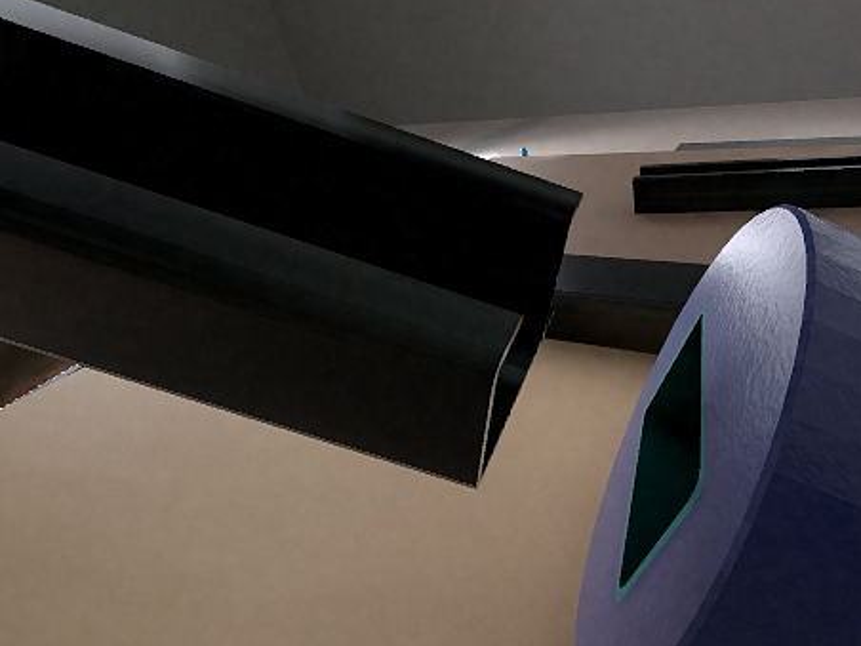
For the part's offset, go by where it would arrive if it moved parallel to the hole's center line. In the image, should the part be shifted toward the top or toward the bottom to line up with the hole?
Toward the bottom
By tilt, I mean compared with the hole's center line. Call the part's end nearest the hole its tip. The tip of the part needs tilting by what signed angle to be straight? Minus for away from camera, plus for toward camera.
-2.4°
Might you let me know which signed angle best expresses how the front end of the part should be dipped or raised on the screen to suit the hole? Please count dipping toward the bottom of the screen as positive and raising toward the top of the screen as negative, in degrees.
+3.8°
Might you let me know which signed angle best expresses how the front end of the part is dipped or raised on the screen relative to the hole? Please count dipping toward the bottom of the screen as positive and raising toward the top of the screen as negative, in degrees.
-3.8°
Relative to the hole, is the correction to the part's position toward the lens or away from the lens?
Away from the lens
